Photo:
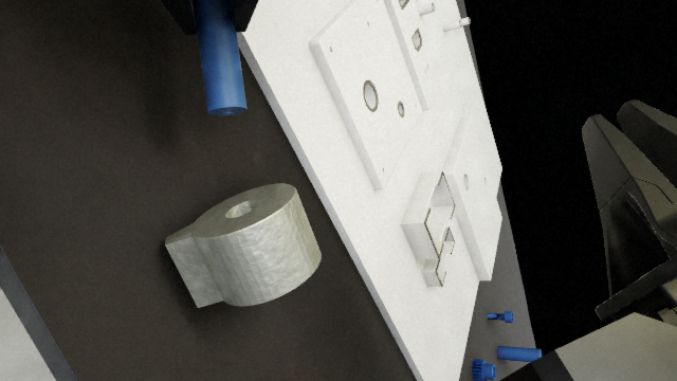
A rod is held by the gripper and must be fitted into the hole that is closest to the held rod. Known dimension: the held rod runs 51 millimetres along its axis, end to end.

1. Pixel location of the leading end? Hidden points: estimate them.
[227, 114]

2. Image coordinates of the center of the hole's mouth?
[243, 208]

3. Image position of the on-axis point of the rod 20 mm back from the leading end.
[220, 61]

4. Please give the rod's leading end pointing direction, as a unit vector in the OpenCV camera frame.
[0.14, 0.99, -0.01]

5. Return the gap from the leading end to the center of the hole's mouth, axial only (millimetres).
37

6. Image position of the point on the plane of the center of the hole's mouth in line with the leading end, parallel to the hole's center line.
[263, 200]

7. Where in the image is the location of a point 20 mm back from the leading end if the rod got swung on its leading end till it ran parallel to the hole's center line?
[206, 62]

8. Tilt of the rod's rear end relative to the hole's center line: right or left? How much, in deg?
15° right

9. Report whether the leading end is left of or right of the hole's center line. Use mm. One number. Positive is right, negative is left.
9

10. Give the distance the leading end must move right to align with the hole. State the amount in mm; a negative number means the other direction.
-9

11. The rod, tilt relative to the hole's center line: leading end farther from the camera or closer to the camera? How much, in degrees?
18° closer

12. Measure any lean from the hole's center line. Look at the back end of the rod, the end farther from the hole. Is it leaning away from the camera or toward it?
Away
